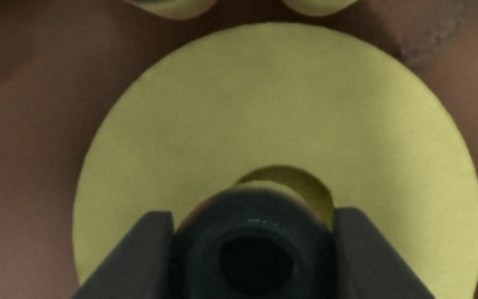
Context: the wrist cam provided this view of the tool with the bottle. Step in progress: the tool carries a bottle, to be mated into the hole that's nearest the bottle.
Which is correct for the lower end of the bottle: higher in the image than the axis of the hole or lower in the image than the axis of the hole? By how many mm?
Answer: lower, 0.1 mm
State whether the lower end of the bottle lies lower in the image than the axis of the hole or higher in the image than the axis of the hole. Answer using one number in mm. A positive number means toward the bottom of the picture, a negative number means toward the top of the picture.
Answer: +0.1
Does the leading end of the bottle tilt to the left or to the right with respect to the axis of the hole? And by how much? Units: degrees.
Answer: right, 1°
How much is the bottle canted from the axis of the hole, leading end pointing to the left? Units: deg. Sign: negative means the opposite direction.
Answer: -1
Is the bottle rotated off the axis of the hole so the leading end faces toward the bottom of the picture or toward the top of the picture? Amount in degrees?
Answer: down, 6°
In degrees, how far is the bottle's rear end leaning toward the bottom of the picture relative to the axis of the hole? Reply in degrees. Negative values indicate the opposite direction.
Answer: -6
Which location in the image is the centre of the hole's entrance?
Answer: (278, 228)
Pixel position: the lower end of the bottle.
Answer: (261, 241)
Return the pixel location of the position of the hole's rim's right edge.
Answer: (342, 228)
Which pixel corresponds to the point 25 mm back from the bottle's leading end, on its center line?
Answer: (258, 254)
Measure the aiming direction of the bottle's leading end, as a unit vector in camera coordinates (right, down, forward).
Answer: [0.01, 0.16, 0.99]
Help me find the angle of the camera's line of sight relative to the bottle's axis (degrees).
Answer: 4°
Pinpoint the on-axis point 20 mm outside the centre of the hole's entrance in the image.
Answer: (281, 251)
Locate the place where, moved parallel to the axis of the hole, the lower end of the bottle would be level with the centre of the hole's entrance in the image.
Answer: (260, 229)
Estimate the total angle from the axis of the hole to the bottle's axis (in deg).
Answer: 6°
